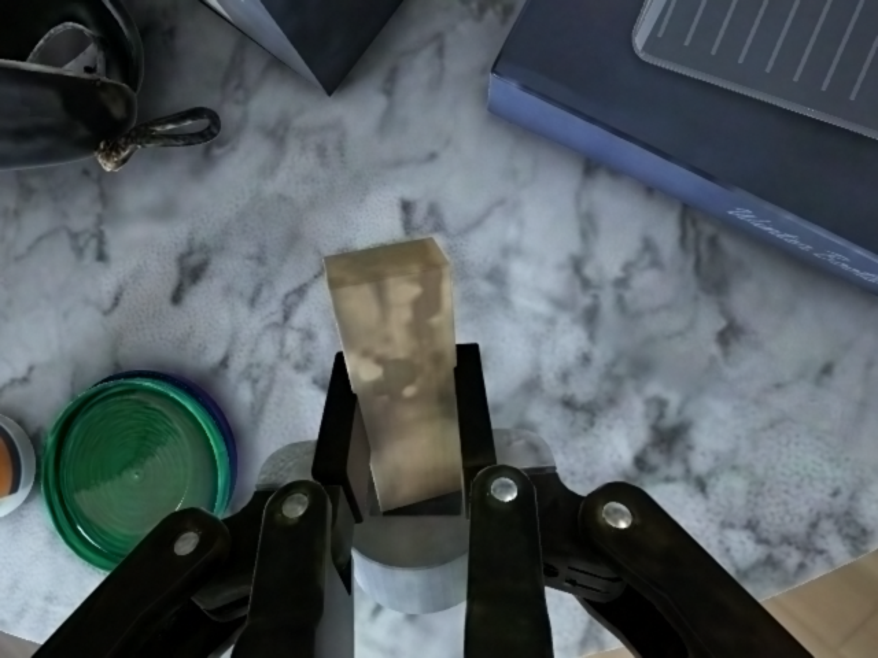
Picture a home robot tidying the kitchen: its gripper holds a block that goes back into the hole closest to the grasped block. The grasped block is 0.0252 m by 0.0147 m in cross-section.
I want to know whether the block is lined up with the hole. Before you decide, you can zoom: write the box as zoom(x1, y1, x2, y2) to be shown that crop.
zoom(170, 120, 650, 600)
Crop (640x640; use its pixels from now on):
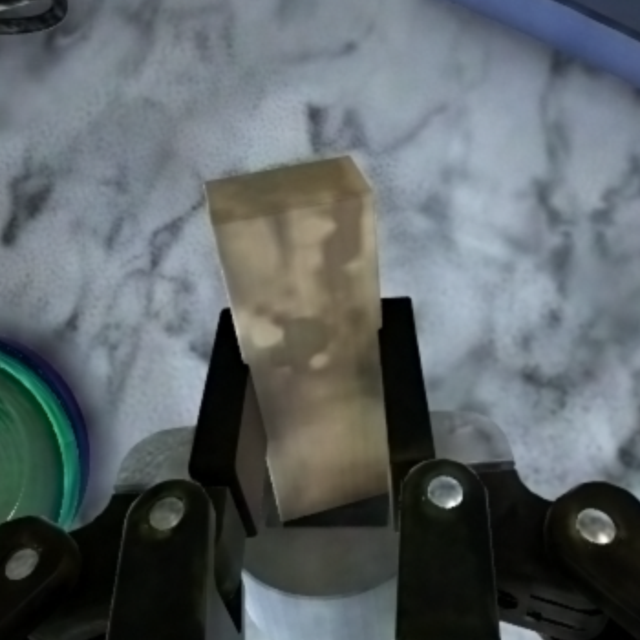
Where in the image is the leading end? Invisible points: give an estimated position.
[330, 480]
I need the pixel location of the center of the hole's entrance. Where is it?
[329, 496]
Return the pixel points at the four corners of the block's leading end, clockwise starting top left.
[270, 469], [374, 442], [393, 492], [281, 523]
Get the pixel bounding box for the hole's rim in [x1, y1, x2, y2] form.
[264, 468, 389, 527]
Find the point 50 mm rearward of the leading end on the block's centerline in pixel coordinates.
[304, 310]
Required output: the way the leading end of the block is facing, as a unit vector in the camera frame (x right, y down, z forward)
[0.07, 0.81, 0.59]
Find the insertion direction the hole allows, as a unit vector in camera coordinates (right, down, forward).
[0.09, 0.86, 0.51]
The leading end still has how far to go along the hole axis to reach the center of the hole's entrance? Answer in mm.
1.8 mm
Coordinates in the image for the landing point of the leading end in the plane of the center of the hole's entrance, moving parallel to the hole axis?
[331, 486]
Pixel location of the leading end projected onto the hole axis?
[328, 491]
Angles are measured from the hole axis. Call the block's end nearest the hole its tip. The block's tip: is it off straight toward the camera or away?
Away, by 5°.
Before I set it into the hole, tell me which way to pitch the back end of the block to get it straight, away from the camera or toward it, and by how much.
Away from the camera by 5°
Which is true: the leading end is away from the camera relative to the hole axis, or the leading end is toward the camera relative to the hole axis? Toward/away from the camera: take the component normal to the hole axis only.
Away
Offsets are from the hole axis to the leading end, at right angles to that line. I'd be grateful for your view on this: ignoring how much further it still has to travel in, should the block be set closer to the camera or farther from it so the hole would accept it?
closer
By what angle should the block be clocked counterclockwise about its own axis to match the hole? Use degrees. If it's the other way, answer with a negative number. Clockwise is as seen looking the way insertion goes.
-19
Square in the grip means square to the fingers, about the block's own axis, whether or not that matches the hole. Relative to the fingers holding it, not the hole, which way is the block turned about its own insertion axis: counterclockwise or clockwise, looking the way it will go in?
Counterclockwise
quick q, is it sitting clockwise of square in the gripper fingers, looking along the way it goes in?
no
